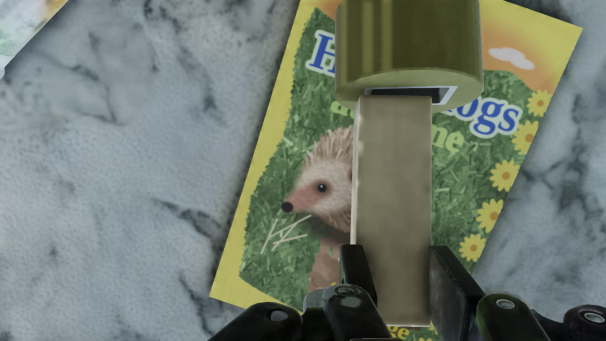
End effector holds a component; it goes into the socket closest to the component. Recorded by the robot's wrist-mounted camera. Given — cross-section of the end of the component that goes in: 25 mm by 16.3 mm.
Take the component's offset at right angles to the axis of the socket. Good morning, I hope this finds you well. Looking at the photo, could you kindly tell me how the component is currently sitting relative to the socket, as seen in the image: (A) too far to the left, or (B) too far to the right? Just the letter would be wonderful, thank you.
A

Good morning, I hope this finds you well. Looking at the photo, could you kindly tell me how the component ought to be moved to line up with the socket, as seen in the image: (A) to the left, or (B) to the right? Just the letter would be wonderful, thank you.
B

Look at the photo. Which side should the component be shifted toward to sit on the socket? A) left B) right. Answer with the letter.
B

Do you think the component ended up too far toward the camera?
Yes

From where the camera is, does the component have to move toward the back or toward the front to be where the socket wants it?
back

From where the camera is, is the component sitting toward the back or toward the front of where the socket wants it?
front
